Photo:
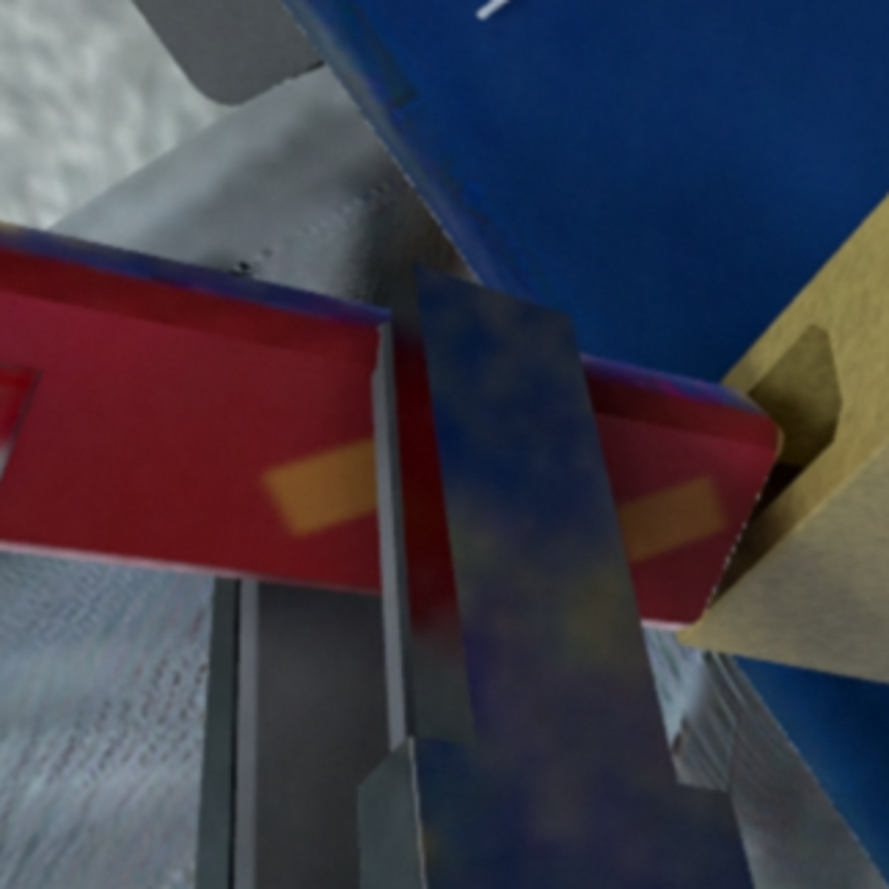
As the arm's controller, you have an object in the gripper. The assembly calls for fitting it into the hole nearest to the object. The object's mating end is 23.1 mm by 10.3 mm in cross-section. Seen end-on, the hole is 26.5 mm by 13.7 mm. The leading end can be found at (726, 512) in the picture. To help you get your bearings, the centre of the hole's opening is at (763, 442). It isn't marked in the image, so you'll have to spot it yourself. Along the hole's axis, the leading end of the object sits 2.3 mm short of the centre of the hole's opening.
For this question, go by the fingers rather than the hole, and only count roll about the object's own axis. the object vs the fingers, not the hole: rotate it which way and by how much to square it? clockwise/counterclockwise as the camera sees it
clockwise, 25.2°
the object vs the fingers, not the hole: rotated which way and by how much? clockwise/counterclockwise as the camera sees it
counterclockwise, 25.2°
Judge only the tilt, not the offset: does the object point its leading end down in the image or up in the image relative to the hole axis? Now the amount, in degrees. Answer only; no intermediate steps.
up, 1.8°
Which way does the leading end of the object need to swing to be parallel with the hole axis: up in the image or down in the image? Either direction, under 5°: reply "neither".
neither
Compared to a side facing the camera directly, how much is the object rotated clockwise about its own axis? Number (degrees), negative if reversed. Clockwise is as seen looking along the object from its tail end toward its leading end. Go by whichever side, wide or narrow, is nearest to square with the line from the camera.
25.0
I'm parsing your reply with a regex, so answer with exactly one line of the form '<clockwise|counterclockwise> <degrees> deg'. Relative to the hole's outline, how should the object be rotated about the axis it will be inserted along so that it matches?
clockwise 30.2 deg
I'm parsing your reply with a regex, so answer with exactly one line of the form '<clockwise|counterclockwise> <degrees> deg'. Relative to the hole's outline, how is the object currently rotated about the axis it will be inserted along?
counterclockwise 30.2 deg
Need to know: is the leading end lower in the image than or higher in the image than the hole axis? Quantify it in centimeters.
lower, 0.74 cm
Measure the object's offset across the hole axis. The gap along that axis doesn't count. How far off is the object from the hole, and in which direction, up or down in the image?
7.4 mm down
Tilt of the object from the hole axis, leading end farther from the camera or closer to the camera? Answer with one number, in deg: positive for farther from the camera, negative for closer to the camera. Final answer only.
10.8
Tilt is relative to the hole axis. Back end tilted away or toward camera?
toward
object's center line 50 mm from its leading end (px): (255, 430)
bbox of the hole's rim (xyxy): [691, 309, 847, 569]
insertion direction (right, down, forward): [0.88, 0.29, 0.39]
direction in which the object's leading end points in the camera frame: [0.79, 0.27, 0.55]
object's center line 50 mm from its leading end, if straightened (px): (227, 401)
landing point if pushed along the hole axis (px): (746, 517)
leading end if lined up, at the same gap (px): (743, 437)
